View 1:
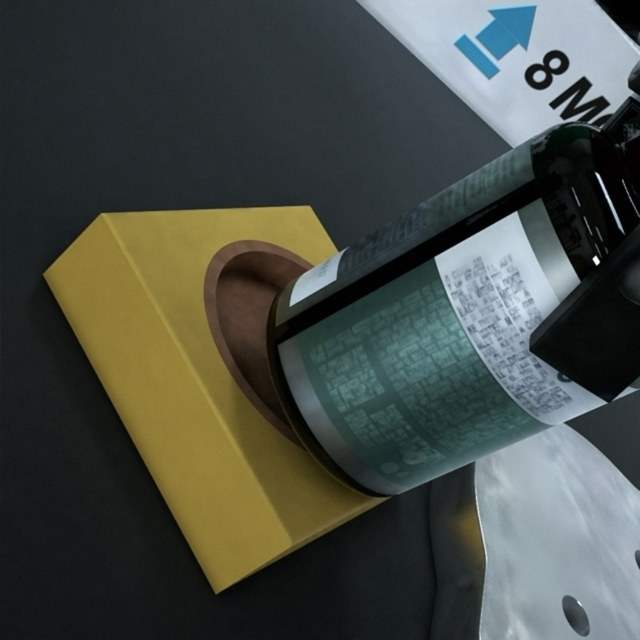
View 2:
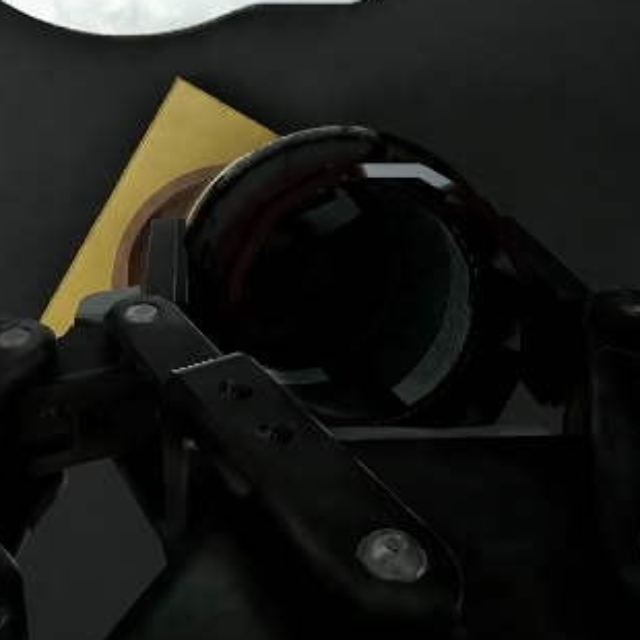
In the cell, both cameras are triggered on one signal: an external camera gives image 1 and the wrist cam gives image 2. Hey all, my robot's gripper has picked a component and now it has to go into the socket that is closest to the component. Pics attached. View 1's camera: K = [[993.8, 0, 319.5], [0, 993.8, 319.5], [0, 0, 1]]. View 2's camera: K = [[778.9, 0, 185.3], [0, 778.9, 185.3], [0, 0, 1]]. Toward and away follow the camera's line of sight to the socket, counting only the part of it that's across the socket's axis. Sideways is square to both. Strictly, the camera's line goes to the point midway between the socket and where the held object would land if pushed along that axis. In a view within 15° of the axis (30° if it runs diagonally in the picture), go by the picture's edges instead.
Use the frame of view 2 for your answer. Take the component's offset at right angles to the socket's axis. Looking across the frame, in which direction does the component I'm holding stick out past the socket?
To the right.

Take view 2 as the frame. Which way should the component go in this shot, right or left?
It should go left.

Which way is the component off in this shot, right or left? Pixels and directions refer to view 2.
It's off to the right.

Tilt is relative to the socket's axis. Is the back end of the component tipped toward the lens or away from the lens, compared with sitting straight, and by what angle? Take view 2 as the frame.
Toward the lens, 8°

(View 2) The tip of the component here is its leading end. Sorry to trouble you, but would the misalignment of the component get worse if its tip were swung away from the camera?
Yes

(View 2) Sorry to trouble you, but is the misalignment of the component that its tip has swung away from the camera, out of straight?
Yes

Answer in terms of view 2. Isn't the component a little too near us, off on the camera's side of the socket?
Yes
